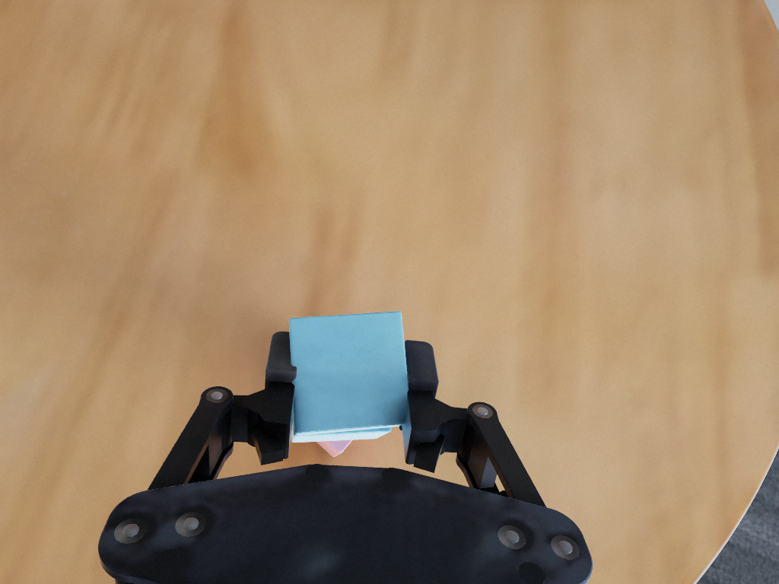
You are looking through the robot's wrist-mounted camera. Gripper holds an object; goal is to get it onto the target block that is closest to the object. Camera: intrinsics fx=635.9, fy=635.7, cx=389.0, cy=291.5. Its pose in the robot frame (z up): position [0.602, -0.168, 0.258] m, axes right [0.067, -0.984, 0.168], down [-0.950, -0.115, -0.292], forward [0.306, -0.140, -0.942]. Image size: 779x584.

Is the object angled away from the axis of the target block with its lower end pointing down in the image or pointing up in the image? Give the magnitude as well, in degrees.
4° up

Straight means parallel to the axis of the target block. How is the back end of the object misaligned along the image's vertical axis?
Tilted down

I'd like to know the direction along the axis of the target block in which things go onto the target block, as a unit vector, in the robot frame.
[0.00, 0.00, -1.00]

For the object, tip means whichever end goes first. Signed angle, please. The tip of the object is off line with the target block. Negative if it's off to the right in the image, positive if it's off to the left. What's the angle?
-2°

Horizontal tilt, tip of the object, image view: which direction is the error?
Right

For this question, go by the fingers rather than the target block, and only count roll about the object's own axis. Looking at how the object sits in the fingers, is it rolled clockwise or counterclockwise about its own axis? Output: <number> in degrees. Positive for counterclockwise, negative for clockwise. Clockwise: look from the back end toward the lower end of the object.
+8

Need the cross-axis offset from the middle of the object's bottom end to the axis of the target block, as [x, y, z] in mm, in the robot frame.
[-0.4, 0.1, 0.0]

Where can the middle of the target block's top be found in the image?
(341, 384)

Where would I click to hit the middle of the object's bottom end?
(343, 381)

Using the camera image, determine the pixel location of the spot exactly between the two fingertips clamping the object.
(349, 371)

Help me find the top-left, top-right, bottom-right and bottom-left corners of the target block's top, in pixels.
(291, 338), (386, 336), (392, 431), (293, 436)

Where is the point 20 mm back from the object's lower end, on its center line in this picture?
(347, 374)

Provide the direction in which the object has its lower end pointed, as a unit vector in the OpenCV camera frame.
[-0.13, 0.23, 0.96]

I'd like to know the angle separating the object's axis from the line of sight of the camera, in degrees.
6

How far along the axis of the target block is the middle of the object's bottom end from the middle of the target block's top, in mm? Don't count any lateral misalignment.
Unclear from nearly end-on: roughly 0 to 14 mm. A side view would help.

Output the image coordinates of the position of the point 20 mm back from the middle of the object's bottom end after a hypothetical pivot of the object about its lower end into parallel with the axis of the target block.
(350, 369)

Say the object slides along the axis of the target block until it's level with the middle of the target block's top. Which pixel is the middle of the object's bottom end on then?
(342, 383)

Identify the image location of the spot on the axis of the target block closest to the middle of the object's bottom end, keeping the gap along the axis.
(343, 382)
